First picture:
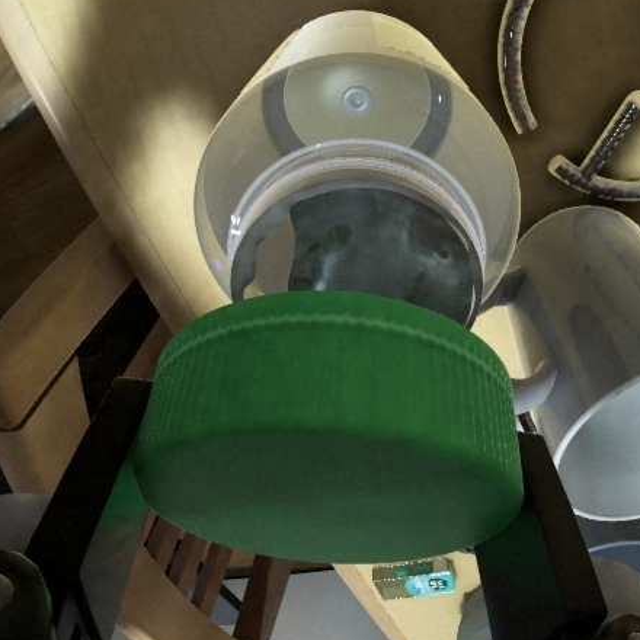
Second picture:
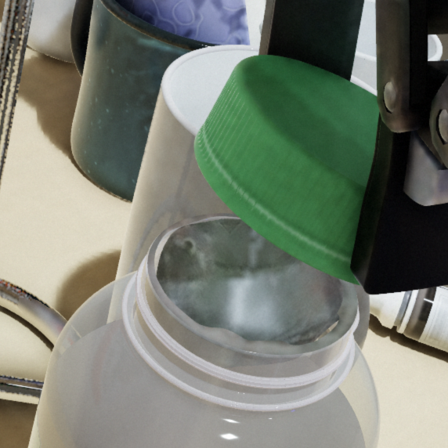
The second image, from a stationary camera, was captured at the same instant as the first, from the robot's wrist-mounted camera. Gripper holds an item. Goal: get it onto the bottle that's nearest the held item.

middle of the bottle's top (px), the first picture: (356,296)
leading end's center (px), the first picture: (332,409)
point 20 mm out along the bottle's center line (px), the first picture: (355,366)
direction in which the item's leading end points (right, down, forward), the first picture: [0.07, -0.81, 0.58]
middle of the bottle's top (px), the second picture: (254,278)
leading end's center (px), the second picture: (316,201)
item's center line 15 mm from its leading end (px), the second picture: (350,145)
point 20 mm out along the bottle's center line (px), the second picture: (277,206)
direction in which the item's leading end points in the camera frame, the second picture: [-0.49, 0.82, 0.29]
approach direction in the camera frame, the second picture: [-0.29, 0.86, 0.43]
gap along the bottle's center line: 23.3 mm
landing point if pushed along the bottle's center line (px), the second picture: (287,285)
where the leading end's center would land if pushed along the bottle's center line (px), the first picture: (337,324)
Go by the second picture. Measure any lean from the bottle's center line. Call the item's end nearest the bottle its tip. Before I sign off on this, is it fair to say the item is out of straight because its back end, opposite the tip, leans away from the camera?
Yes
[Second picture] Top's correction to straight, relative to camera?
8° toward the camera.
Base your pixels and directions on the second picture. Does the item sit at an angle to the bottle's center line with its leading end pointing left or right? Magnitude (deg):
left, 12°
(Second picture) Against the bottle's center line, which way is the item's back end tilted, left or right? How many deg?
right, 12°
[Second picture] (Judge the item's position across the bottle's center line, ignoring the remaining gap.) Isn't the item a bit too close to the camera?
No
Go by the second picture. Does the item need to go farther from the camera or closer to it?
Closer to the camera, by 1.5 mm.
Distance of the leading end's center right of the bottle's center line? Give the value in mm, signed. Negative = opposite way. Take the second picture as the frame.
7.5
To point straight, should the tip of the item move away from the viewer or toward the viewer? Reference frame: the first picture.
away
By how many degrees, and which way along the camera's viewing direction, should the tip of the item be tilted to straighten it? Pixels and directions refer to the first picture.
14° away from the camera
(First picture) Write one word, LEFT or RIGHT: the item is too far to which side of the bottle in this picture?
LEFT
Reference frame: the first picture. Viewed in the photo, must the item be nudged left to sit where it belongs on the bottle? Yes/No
No
